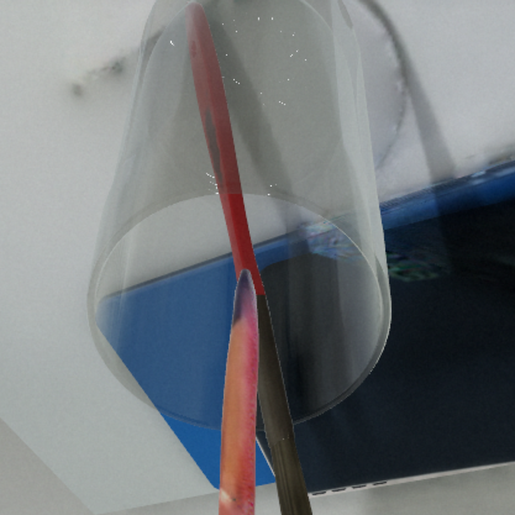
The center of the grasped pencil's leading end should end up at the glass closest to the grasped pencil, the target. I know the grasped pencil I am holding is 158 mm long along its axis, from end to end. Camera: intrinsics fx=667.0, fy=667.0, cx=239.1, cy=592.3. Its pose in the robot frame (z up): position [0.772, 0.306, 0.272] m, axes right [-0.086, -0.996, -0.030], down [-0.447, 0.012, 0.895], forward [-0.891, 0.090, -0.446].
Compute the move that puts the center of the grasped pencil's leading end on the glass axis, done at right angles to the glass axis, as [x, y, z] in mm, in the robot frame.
[-22.2, 3.9, 0.0]
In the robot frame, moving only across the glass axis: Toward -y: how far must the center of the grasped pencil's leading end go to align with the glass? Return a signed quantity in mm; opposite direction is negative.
-3.9
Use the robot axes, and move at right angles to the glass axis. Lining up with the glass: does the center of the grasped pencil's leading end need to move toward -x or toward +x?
-x
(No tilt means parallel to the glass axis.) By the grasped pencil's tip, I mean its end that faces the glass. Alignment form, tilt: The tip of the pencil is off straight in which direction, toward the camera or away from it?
The tip is off straight by 1.5° toward the camera.
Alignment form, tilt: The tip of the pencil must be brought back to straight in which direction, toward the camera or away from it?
The tip must be brought back 1.5° away from the camera.
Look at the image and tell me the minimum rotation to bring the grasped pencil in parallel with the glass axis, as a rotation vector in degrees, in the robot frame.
[0, 2, 0]
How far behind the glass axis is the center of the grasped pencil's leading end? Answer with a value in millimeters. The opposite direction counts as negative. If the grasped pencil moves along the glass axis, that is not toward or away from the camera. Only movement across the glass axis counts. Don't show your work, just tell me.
-22.5
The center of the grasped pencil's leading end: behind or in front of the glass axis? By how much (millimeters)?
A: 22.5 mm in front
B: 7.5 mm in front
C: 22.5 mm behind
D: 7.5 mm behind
A
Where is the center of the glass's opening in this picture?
x=238, y=333
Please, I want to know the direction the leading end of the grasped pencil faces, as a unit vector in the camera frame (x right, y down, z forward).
[0.03, -0.91, 0.42]
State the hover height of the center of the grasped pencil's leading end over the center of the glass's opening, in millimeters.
3.5 mm
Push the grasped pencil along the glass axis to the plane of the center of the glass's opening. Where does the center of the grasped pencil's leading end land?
x=245, y=261
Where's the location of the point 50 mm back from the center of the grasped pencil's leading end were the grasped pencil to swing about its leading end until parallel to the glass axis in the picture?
x=239, y=432
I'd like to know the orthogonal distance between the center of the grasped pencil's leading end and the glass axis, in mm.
22.5 mm
